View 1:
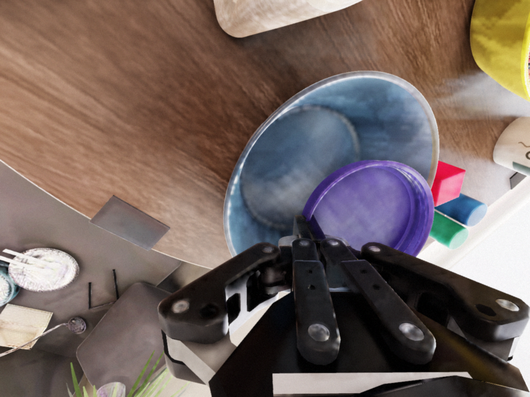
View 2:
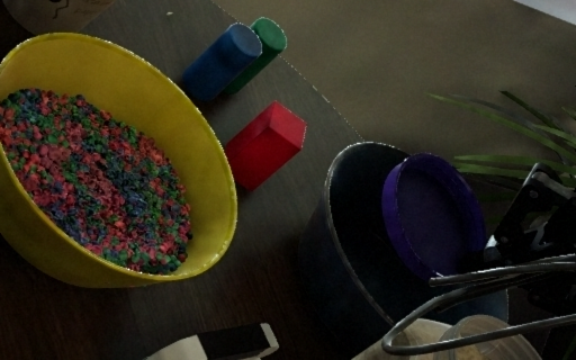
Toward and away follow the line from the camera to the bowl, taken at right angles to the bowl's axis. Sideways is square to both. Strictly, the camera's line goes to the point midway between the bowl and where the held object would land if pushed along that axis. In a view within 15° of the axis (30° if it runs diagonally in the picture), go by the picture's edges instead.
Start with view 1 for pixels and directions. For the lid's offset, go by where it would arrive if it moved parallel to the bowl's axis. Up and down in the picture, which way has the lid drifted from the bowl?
Down
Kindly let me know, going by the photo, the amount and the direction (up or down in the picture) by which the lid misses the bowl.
Down, 1.6 mm
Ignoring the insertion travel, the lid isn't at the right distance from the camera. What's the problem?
It's too far from the camera.
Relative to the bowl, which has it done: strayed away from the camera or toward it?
away
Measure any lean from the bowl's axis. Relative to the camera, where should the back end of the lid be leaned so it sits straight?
Away from the camera
